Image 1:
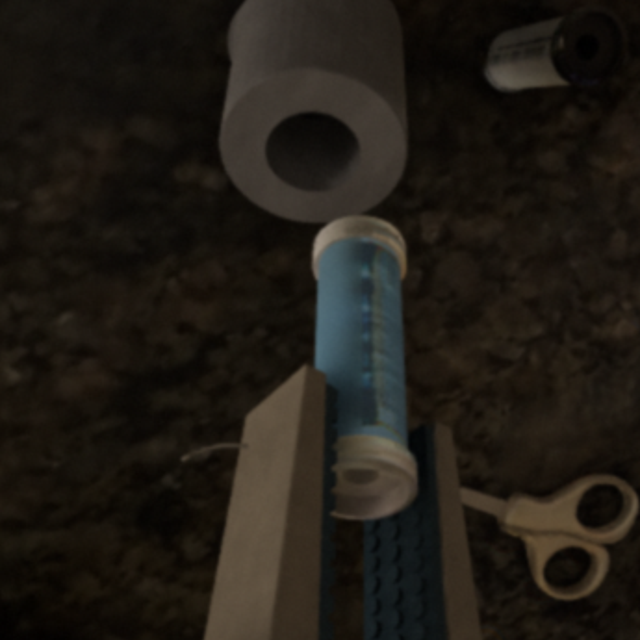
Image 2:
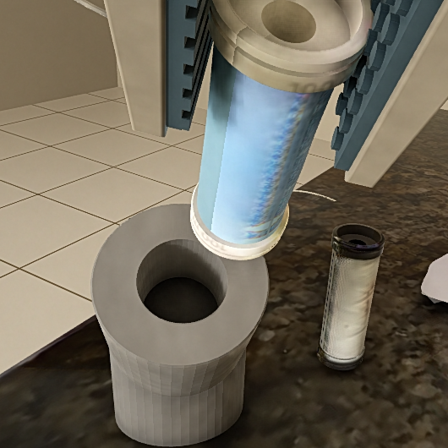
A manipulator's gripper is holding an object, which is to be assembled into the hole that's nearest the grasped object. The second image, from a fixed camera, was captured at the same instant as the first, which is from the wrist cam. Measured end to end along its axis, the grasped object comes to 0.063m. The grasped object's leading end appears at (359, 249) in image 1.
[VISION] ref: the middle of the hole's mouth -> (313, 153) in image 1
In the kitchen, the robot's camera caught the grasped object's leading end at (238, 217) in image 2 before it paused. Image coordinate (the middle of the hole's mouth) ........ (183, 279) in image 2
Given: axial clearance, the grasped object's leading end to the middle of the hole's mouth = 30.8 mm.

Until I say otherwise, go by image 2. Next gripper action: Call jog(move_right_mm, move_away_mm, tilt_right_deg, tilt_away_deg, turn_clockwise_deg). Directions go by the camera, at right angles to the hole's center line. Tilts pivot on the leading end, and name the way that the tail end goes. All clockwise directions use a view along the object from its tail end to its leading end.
jog(-10.2, -4.9, 0, 0, 0)
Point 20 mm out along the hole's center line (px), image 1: (310, 210)
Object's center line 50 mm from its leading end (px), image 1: (360, 441)
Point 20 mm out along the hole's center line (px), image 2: (185, 250)
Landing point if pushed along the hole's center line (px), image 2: (225, 268)
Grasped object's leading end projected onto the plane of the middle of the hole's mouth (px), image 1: (360, 159)
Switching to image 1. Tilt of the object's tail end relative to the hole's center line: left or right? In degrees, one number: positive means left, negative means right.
0
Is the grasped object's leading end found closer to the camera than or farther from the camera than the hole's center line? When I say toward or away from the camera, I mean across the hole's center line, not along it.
Farther
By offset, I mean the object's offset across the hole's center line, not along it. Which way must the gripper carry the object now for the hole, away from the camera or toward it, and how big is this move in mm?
Toward the camera, 1.2 mm.
